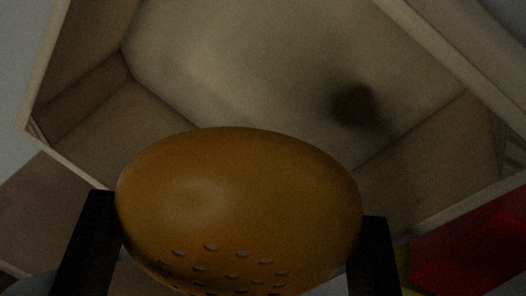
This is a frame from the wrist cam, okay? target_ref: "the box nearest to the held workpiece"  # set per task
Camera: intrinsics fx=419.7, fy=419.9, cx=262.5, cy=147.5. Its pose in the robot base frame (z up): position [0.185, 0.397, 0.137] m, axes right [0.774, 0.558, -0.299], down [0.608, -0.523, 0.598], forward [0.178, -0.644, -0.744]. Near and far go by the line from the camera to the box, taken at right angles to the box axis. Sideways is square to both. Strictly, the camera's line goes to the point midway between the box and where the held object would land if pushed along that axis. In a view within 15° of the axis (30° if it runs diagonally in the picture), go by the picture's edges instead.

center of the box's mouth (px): [227, 140]
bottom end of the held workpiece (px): [239, 213]
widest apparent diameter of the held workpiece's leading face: 246 px
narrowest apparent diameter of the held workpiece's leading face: 147 px
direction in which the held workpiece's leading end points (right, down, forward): [0.04, -0.71, 0.70]
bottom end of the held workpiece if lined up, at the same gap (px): [206, 175]
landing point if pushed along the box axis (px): [256, 177]
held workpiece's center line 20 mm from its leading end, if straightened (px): [214, 267]
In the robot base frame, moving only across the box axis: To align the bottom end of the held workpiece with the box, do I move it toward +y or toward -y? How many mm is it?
+y, 5.1 mm
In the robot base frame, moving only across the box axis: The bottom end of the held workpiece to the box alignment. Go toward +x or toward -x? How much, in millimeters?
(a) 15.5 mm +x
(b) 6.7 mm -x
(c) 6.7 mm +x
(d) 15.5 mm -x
d
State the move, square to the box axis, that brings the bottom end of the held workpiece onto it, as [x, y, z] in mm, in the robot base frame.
[-15.5, 5.1, 0.0]
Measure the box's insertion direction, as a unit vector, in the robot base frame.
[0.00, 0.00, -1.00]
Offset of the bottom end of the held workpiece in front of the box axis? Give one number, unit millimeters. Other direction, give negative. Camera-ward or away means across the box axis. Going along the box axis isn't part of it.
-8.4
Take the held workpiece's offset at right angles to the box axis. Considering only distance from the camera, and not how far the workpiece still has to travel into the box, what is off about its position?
It is too far from the camera
